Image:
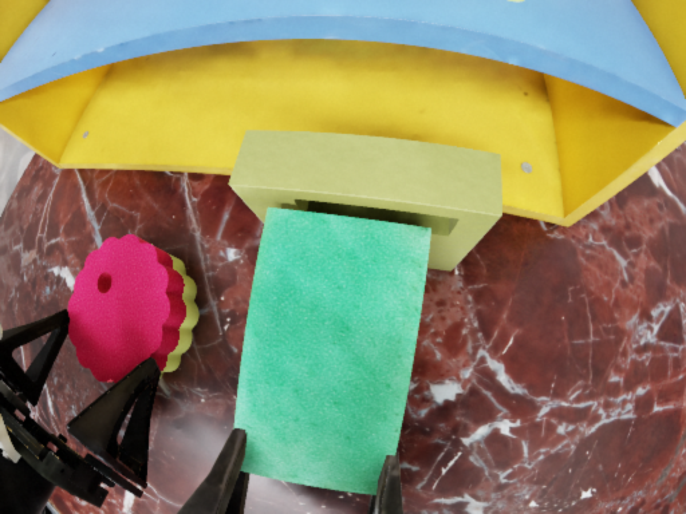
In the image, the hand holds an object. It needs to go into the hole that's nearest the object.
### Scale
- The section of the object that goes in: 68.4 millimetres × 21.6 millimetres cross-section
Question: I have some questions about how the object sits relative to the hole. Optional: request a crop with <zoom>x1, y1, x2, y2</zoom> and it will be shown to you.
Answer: <zoom>170, 104, 580, 514</zoom>
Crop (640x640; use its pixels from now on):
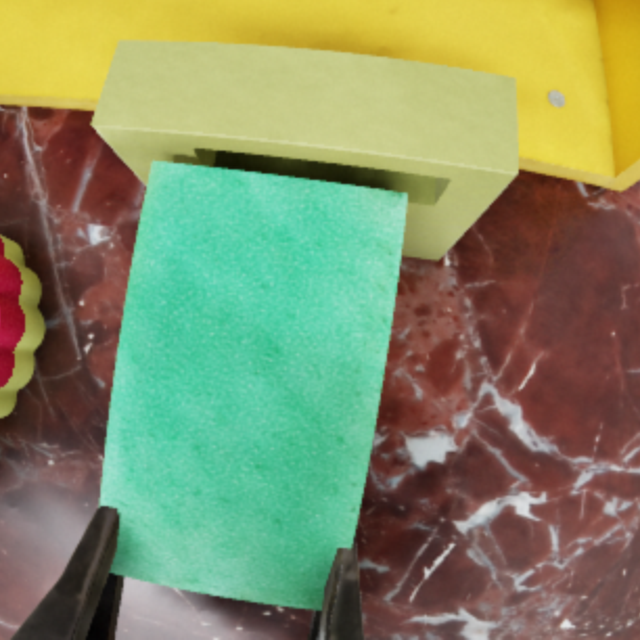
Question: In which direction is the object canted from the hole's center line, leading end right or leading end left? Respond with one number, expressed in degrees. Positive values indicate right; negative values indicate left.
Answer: -1
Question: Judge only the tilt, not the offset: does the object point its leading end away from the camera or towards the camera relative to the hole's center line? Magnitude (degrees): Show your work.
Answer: If it were straight, the object would be seen about 70° from end-on
It's seen about 76° from end-on
Its back end leans 76 - 70 = 6° away from the camera, so its leading end points towards the camera
Answer: 6° towards
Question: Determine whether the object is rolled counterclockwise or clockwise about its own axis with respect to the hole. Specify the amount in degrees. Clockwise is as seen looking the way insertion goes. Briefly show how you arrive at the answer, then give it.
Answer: Across its leading end, its midline runs from [162, 169] to [400, 202]
Matched to the hole, that would run from [164, 172] to [401, 200]
So it's rolled about 4° clockwise
Answer: 4° clockwise
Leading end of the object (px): [279, 184]
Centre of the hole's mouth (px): [320, 177]
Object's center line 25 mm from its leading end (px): [266, 273]
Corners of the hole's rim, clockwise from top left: [192, 147], [452, 178], [435, 206], [209, 178]
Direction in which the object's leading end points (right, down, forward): [0.15, -0.98, 0.14]
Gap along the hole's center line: 3.8 mm
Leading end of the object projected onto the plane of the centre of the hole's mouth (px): [281, 172]
